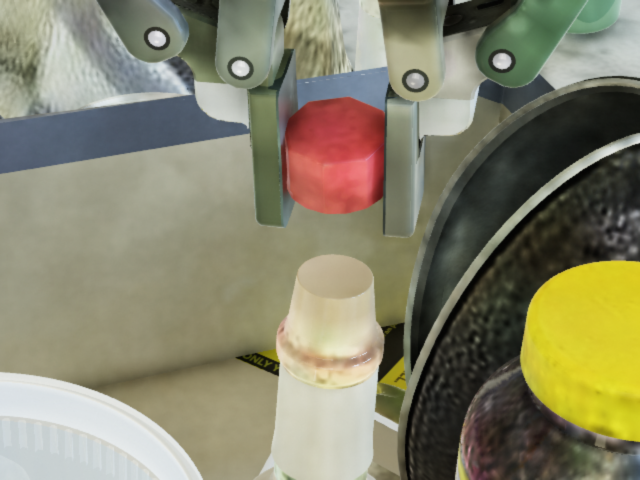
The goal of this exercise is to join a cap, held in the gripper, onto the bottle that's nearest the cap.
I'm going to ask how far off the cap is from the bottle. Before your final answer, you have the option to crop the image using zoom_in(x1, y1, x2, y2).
zoom_in(160, 20, 460, 320)
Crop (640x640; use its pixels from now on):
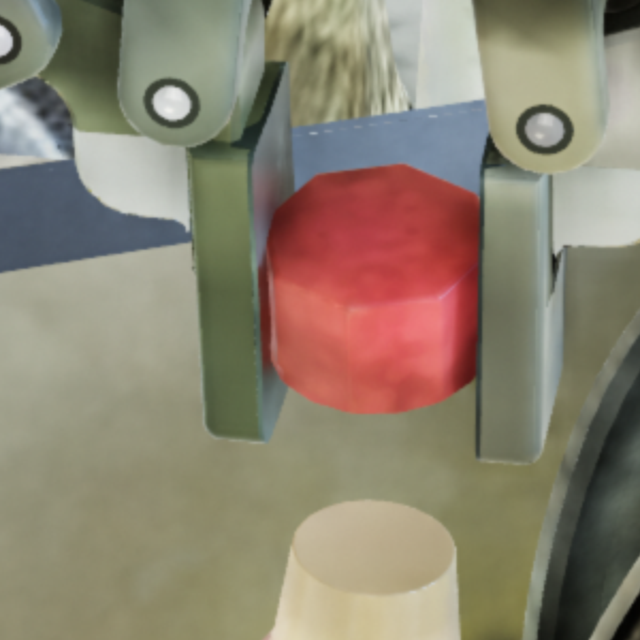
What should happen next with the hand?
Tilt the cap's rear end 4.3° right and 6.7° away from the camera, pivoting on its bottom. Shift the cap 2 mm towards the camera. Then push it straight on.
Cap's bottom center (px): [379, 339]
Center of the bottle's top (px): [374, 546]
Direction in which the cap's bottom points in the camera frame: [0.03, 0.75, 0.66]
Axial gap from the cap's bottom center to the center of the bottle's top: 26 mm
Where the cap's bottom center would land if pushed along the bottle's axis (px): [366, 533]
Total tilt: 8.0°
